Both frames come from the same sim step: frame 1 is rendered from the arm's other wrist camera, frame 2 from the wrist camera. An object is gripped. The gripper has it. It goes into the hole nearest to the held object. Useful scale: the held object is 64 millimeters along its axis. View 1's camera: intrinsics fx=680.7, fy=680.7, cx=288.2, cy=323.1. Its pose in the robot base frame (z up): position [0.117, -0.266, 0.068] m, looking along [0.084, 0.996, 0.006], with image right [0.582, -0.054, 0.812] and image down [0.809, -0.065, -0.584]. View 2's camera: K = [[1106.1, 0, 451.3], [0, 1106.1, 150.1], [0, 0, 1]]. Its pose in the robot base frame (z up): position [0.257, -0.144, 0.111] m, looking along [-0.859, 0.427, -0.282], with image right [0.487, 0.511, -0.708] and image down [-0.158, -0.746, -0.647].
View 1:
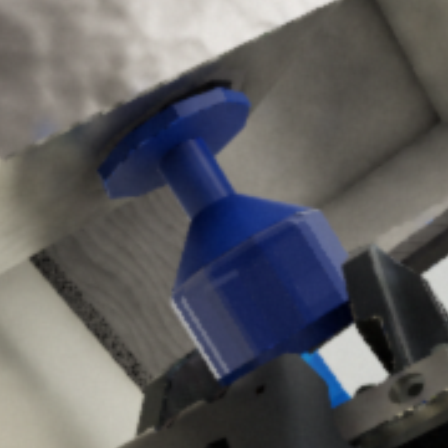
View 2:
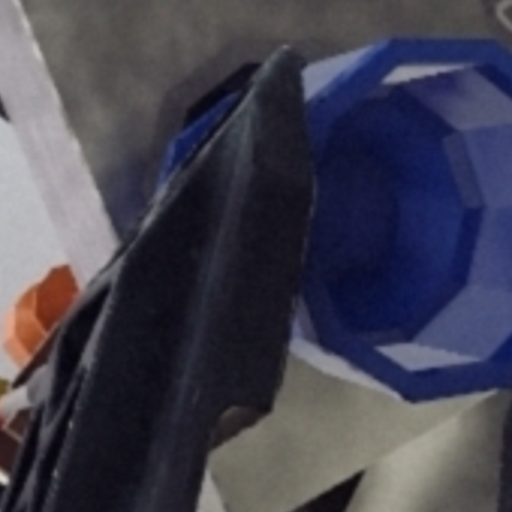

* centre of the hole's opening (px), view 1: (165, 132)
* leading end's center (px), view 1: (171, 139)
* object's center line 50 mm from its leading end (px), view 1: (273, 304)
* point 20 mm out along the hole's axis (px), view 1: (209, 193)
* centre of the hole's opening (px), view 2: (293, 179)
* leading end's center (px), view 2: (274, 214)
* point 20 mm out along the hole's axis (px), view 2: (337, 162)
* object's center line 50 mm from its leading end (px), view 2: (405, 215)
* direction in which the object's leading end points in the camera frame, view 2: [-0.49, 0.05, 0.87]
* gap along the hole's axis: 4.6 mm
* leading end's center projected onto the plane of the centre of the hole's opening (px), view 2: (265, 216)
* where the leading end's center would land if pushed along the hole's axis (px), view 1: (161, 125)
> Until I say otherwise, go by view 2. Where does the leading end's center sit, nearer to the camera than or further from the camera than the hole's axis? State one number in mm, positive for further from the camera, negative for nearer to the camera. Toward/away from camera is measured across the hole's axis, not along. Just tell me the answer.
-7.3
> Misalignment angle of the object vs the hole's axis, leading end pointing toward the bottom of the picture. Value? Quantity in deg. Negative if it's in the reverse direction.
-6
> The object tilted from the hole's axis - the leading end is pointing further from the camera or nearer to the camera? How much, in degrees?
further, 2 deg
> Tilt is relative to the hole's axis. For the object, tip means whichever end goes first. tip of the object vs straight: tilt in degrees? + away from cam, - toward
+2°
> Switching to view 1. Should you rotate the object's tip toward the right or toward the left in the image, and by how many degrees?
Toward the left, 4°
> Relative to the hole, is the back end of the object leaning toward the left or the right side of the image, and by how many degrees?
Toward the left side, 4 degrees
